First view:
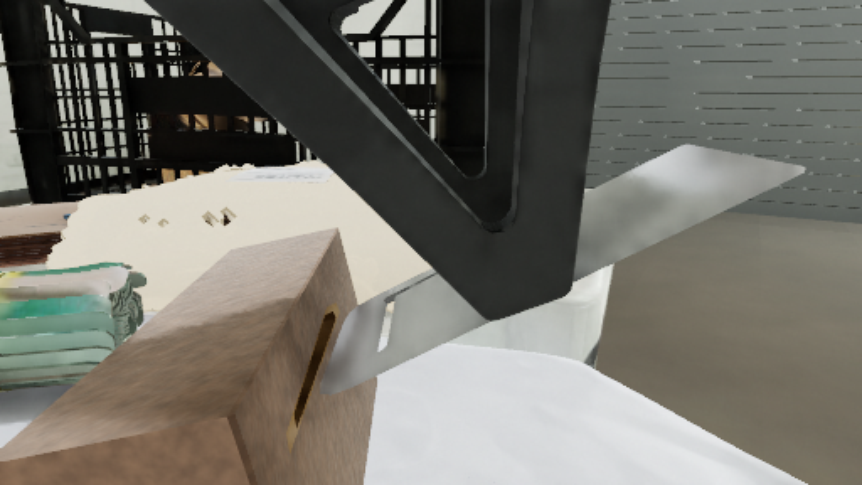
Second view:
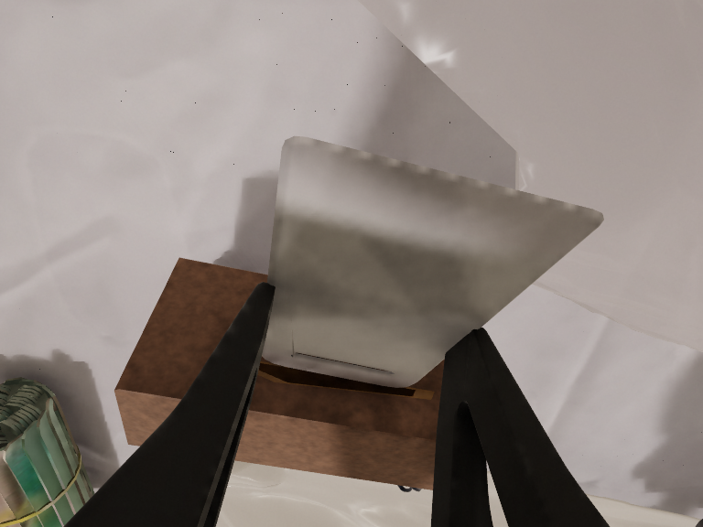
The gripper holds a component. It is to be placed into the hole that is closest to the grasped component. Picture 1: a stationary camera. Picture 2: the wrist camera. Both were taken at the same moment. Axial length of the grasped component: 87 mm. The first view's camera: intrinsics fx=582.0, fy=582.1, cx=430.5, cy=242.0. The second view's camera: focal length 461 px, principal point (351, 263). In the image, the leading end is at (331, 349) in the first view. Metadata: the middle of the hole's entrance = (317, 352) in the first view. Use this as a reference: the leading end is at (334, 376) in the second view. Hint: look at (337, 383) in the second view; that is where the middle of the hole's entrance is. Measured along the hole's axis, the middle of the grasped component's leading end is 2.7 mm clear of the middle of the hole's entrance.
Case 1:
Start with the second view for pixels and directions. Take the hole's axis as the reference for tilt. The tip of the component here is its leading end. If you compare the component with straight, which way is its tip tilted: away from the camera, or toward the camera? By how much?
Away from the camera, 14.8 degrees
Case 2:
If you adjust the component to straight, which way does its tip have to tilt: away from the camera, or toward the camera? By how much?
Toward the camera, 14.8 degrees
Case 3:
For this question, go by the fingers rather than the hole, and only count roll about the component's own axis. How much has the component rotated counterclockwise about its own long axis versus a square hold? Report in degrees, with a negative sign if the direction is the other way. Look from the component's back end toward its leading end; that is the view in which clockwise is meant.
-0.7
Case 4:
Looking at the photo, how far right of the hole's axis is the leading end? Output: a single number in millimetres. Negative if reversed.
-2
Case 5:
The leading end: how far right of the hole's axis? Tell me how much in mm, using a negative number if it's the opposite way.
-2
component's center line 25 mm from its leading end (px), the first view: (441, 295)
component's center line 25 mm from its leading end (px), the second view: (353, 346)
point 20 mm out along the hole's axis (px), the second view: (352, 342)
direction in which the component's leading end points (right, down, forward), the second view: [-0.21, 0.49, 0.84]
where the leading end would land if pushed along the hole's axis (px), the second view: (332, 381)
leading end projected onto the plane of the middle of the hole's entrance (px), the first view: (318, 351)
